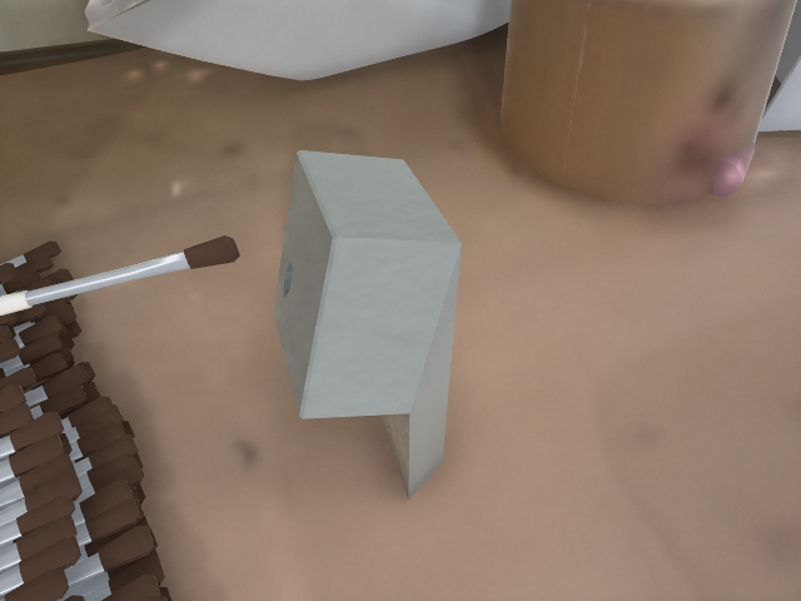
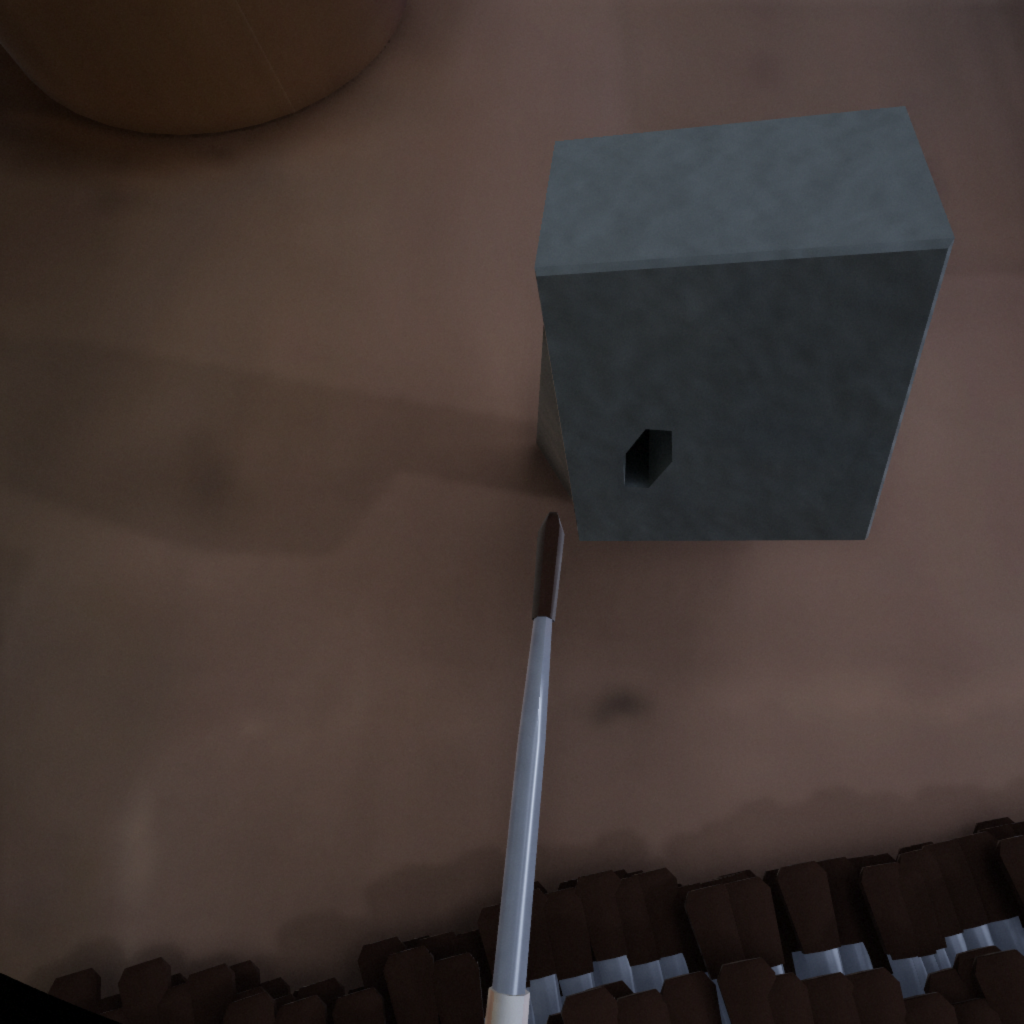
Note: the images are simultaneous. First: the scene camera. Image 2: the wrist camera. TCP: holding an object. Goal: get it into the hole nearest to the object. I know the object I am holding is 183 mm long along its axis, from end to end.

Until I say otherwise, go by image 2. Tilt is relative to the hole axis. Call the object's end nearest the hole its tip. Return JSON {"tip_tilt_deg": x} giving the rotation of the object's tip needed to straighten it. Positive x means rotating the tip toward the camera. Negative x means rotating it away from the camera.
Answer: {"tip_tilt_deg": -21}
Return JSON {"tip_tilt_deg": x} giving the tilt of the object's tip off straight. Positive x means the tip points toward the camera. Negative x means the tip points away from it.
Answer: {"tip_tilt_deg": 21}
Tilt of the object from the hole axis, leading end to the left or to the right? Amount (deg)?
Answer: 1° right
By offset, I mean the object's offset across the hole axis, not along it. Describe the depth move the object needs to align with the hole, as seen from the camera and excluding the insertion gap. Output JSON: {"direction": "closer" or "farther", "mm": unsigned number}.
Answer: {"direction": "farther", "mm": 0.8}
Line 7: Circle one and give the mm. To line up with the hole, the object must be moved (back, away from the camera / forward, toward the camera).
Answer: Back, away from the camera, 0.8 mm
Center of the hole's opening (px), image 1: (287, 280)
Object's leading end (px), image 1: (236, 247)
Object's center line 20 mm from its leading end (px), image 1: (137, 272)
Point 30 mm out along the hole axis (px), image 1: (123, 276)
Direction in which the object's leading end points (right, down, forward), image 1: [0.96, -0.25, 0.10]
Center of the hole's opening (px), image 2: (647, 459)
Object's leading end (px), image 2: (552, 518)
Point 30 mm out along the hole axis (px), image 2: (642, 734)
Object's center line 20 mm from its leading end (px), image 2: (533, 729)
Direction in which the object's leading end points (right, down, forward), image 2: [0.10, -0.95, 0.28]
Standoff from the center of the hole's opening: 9.0 mm
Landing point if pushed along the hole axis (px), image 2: (559, 450)
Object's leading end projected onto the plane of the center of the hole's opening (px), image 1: (281, 248)
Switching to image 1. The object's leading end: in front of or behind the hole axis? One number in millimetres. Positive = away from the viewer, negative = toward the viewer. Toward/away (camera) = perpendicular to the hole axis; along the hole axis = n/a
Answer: 6.6
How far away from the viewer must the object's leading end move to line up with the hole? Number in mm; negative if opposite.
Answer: -6.6
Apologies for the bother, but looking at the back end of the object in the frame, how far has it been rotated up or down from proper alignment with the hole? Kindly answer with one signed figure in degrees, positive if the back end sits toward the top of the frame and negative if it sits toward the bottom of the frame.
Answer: -16°
